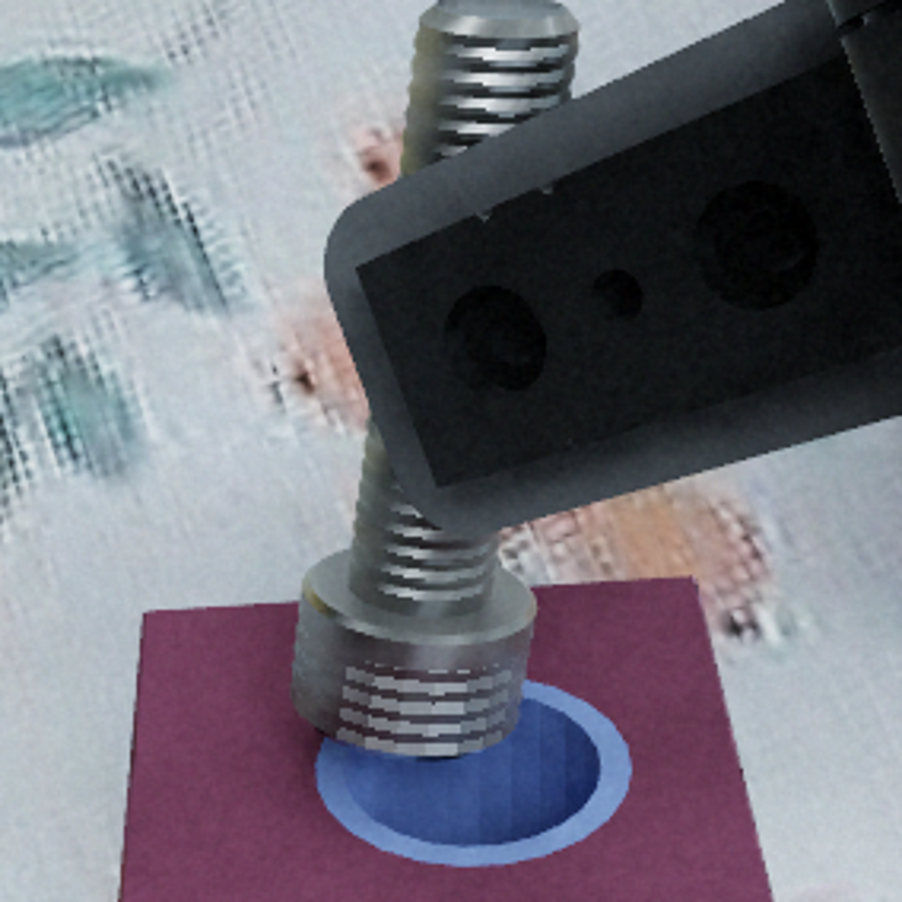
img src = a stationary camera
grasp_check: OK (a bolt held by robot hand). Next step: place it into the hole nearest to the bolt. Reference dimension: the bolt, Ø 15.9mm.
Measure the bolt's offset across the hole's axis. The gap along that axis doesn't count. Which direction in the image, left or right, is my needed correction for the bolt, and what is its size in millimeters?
Right, 5 mm

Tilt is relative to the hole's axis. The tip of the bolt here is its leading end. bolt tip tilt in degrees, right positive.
-9

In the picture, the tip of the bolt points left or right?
left

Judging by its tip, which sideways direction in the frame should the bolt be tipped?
Right

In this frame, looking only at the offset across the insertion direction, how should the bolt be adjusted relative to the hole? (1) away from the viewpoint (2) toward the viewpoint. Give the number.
2

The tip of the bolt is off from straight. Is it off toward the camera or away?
toward

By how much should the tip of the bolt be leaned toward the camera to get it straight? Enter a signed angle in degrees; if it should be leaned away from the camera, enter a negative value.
-10°
